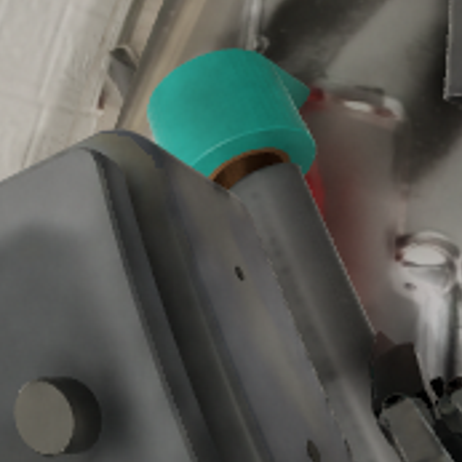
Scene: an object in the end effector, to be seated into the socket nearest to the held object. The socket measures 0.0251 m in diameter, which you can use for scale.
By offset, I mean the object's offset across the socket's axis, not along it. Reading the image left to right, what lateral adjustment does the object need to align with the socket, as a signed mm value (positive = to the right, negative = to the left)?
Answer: -4.3 mm
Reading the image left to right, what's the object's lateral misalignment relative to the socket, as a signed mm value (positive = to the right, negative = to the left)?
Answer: +4.3 mm
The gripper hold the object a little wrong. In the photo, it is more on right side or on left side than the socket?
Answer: Right side
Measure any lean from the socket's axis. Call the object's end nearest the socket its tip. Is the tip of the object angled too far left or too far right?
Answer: Too far right
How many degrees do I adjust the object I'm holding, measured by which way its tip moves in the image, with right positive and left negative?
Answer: -3°
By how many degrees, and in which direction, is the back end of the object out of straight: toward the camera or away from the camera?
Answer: 9°, away from the camera
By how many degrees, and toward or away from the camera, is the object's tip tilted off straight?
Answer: 9 degrees, toward the camera.
